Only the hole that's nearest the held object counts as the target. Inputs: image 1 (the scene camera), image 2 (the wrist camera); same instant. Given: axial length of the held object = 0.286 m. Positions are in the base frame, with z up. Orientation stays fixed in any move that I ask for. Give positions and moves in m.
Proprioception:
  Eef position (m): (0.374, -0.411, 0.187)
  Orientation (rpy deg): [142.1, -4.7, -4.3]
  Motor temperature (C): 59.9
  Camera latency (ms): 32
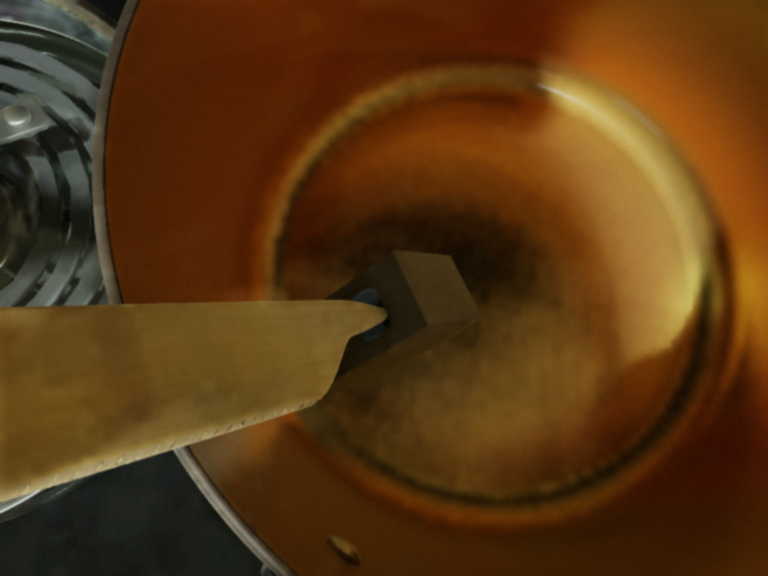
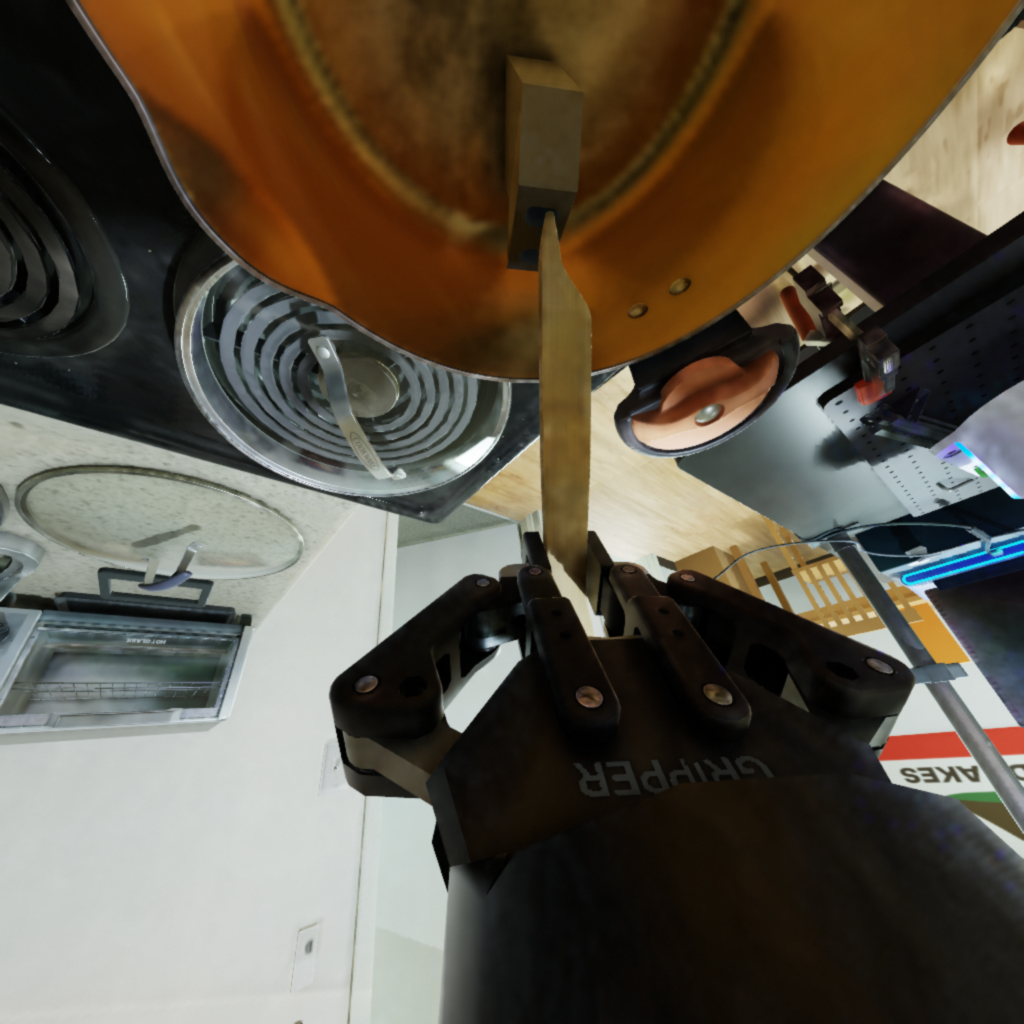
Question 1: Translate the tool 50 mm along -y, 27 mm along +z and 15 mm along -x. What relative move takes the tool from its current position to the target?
(-0.015, -0.050, 0.027)
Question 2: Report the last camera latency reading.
32 ms
